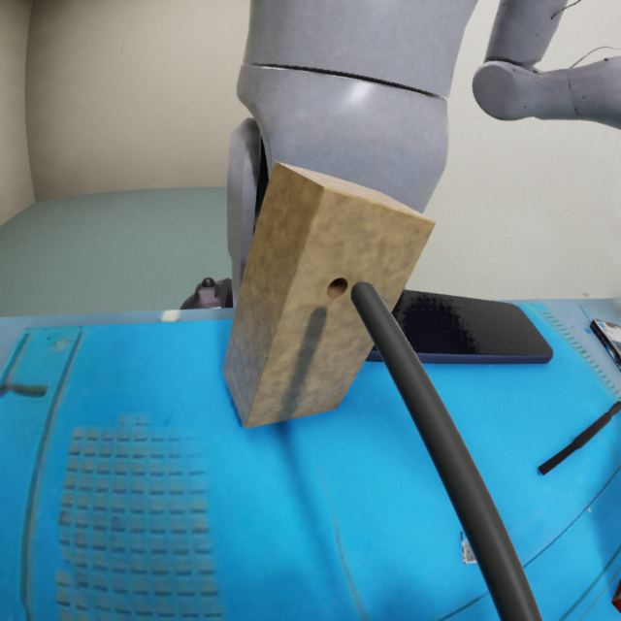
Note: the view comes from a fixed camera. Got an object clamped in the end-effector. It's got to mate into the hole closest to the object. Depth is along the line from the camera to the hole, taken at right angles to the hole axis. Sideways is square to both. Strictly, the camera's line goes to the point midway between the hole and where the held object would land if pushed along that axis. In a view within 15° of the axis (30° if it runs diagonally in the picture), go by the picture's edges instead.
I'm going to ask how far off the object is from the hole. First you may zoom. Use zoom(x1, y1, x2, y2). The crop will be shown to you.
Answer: zoom(270, 120, 530, 380)
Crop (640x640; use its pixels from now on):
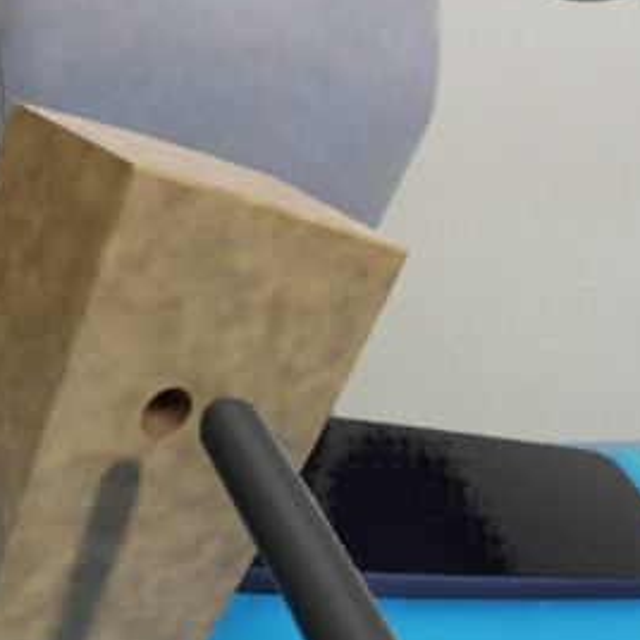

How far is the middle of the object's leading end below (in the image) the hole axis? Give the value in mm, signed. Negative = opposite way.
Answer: -4.4

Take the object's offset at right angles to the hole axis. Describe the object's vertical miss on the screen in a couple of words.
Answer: Too far up

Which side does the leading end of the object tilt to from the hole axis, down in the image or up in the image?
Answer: Up

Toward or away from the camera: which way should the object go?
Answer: Away from the camera

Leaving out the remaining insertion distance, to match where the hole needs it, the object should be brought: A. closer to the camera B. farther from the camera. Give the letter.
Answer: B

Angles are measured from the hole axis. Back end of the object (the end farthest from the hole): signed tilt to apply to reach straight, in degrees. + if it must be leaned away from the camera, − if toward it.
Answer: 2.6°
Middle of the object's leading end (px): (218, 407)
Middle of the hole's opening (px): (166, 413)
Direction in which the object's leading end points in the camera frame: [-0.27, -0.70, 0.66]
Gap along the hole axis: 13.4 mm
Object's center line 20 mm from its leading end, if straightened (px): (351, 538)
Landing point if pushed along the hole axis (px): (150, 343)
